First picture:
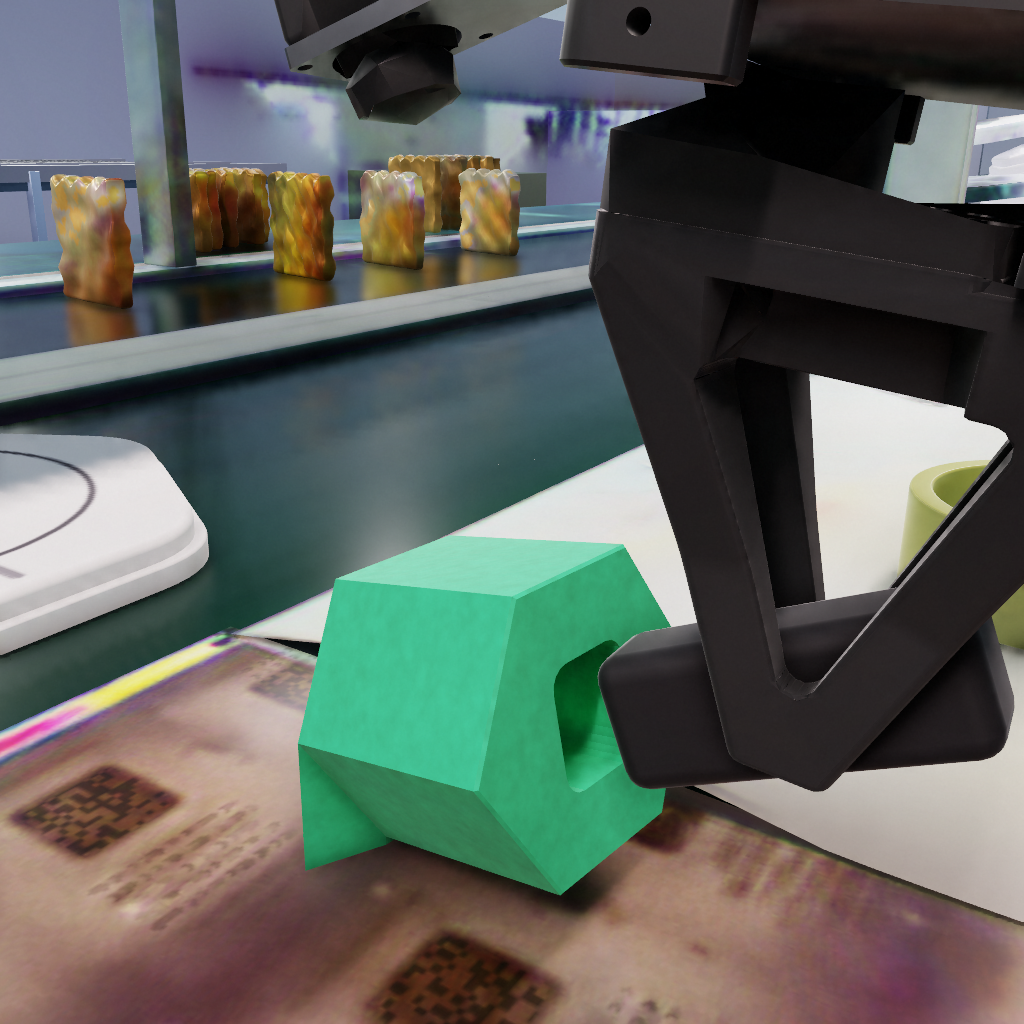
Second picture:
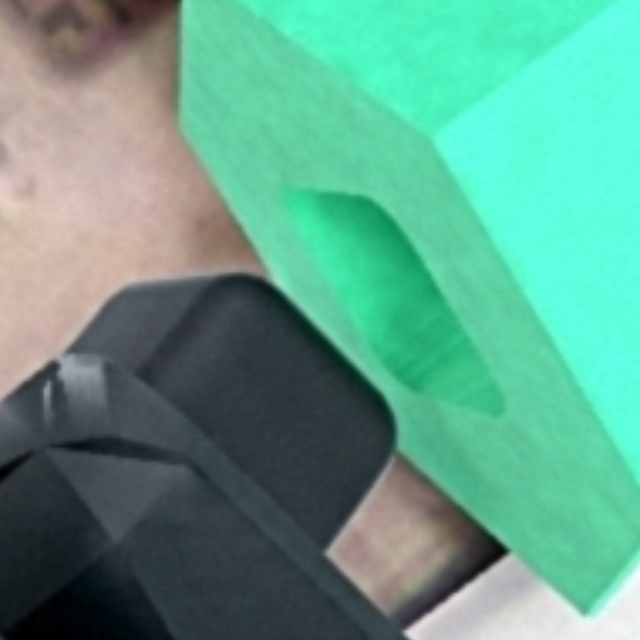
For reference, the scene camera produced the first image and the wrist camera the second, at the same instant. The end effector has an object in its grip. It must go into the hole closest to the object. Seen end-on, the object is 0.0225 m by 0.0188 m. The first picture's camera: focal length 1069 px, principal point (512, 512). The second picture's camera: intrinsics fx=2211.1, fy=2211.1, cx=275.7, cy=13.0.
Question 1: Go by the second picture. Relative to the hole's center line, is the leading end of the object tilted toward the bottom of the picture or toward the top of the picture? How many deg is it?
15° up
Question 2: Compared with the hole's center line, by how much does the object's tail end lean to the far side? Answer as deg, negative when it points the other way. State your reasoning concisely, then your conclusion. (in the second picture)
If it were straight, the object would be seen about 77° from end-on
It's seen about 71° from end-on
Its tail end leans 77 - 71 = 6° to the near side, so its leading end points to the far side
Answer: -6
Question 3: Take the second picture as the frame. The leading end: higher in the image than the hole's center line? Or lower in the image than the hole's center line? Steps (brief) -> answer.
Leading end at (273, 340), hole at (389, 298)
Gap along the axis ≈ 10.3 mm
Pushed straight in, it lands at (383, 259)
Its miss has a component of 34.9 px toward the top of the picture
Scale that way ≈ 13.48 px/mm
Offset = 34.9 / 13.48 = 2.6 mm
Answer: Higher
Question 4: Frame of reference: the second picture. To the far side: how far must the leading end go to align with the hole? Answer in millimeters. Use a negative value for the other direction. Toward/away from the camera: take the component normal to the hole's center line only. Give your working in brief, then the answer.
The second picture: leading end at (273, 340), hole at (389, 298)
The first picture: leading end at (627, 711), hole at (595, 714)
Let g be the gap along the axis, d the offset away from the second picture's camera, and s the offset downward in the second picture
s ≈ -2.6 mm
In the second picture it looks 8.5 mm out along the axis: 0.96 g + 0.28 d = 8.5
In the first picture it looks -1.6 mm across the axis (down is positive): 0.69 d - 0.72 s = -1.6
Solving: g = 10.3 mm, d = -5.0 mm
Answer: 5.0
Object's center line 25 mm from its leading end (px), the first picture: (771, 691)
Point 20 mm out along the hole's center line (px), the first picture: (693, 733)
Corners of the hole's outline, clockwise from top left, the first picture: (550, 672), (619, 633), (636, 753), (570, 800)
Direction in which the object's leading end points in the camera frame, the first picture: [-0.82, 0.21, 0.53]
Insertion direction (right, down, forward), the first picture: [-0.74, -0.02, 0.67]
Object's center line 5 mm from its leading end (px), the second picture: (233, 393)
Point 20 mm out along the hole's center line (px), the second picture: (178, 456)
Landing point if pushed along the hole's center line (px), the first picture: (578, 702)
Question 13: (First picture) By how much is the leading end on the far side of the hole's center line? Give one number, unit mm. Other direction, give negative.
-5.4
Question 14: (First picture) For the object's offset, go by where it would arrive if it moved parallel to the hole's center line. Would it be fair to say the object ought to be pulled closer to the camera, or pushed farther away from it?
pushed
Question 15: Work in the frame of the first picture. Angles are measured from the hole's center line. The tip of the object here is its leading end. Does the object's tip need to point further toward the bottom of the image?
No
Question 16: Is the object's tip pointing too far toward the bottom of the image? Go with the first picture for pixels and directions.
Yes
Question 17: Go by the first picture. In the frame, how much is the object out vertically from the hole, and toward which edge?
1.6 mm, toward the top edge
